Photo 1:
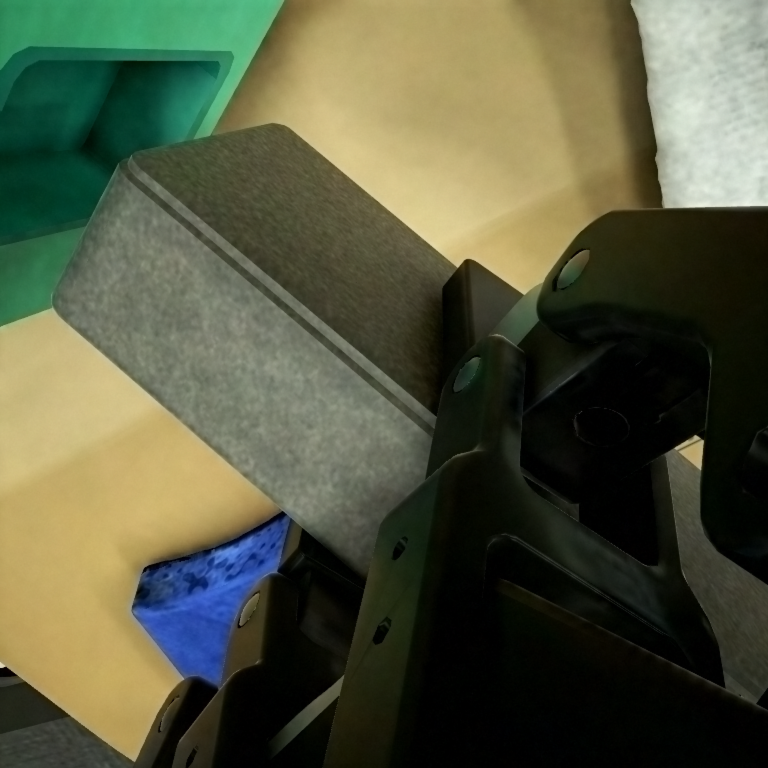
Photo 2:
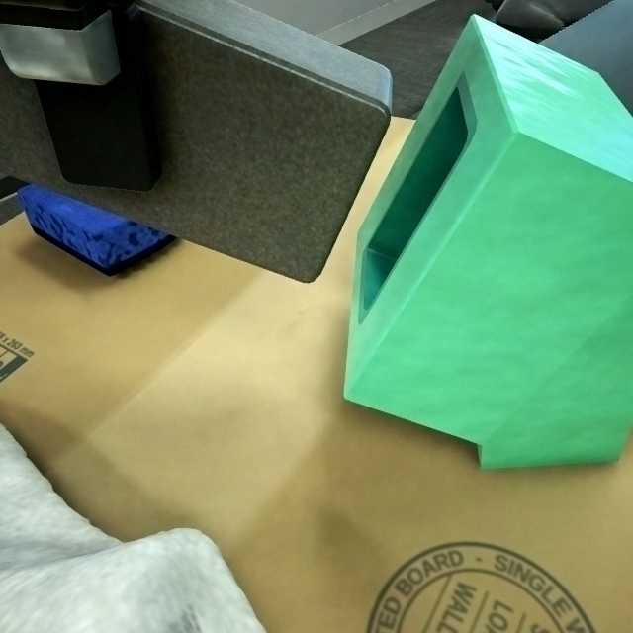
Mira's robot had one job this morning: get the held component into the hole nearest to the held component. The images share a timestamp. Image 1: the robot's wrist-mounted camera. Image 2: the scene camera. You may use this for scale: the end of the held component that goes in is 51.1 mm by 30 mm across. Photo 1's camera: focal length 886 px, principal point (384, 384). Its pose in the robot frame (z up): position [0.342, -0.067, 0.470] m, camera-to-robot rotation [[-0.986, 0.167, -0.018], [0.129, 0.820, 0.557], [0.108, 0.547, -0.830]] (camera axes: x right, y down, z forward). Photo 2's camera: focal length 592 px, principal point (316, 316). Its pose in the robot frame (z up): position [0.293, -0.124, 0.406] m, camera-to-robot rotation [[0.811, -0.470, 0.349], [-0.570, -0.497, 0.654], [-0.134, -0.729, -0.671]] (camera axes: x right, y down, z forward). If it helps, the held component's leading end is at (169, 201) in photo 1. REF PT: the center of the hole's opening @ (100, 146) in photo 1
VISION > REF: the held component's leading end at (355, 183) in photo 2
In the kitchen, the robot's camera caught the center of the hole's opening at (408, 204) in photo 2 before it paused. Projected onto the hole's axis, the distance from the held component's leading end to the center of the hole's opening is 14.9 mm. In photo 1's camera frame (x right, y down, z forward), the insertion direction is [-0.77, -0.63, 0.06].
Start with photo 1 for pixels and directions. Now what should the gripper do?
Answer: It's lined up and straight, so slide it straight in.
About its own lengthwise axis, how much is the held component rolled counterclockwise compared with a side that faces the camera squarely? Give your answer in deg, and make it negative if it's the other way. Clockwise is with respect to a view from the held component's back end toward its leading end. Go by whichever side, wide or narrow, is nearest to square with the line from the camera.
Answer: +28
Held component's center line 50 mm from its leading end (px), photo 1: (402, 394)
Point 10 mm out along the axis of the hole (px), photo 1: (146, 183)
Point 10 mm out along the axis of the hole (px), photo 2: (372, 190)
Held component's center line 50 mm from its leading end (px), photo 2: (163, 109)
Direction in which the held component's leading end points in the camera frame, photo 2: [0.93, 0.33, 0.14]
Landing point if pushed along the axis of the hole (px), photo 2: (408, 205)
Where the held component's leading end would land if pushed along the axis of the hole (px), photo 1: (101, 145)
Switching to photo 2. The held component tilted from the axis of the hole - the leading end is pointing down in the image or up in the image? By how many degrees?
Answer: Up, 1°
